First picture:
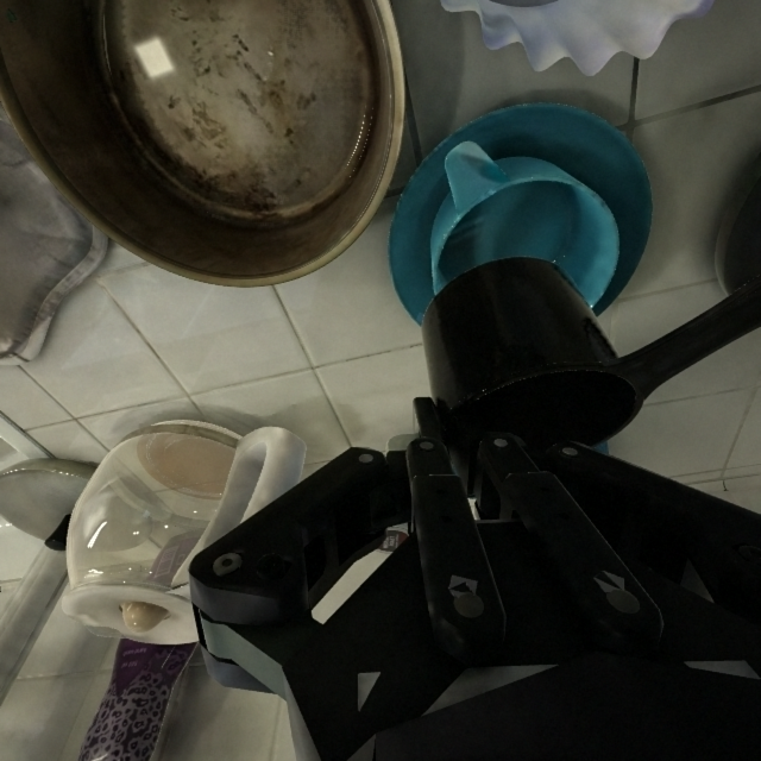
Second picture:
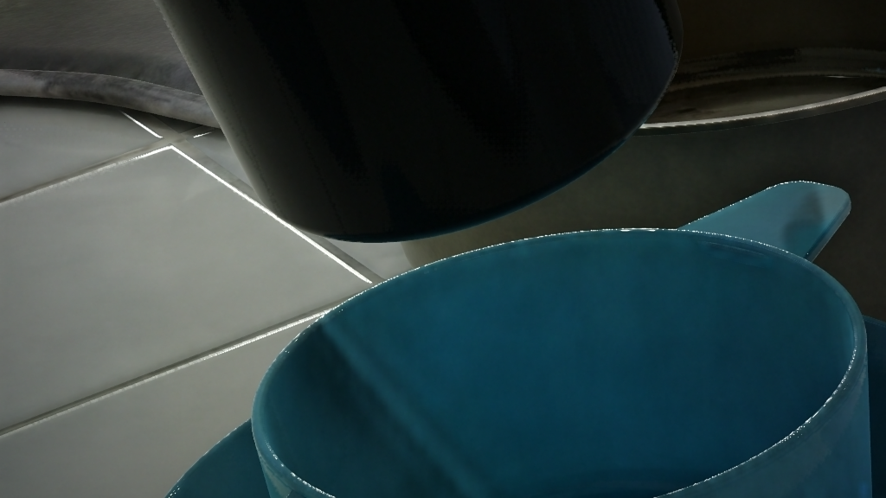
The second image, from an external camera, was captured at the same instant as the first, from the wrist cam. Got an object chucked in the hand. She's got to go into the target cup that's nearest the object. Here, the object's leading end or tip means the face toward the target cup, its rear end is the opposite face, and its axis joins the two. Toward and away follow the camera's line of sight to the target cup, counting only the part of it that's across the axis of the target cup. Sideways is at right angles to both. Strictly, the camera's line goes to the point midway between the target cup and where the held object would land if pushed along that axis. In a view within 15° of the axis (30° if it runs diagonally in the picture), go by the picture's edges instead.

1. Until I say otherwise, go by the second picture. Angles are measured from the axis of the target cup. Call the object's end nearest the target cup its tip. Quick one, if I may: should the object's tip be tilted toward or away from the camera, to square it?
Toward

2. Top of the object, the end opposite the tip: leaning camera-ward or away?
Camera-ward

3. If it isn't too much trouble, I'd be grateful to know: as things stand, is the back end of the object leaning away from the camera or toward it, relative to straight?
Toward

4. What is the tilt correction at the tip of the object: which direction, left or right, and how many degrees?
Left, 11°

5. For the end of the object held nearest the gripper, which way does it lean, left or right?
left

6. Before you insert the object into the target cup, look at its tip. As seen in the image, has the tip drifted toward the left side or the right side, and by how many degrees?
The right side, 11 degrees

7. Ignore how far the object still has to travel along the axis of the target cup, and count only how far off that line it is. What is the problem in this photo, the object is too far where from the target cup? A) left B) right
A

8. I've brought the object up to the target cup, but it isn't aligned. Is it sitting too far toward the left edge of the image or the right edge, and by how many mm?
The left edge, 6.9 mm

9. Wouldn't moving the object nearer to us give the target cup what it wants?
Yes

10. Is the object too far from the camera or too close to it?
Too far from the camera, by 20.1 mm.
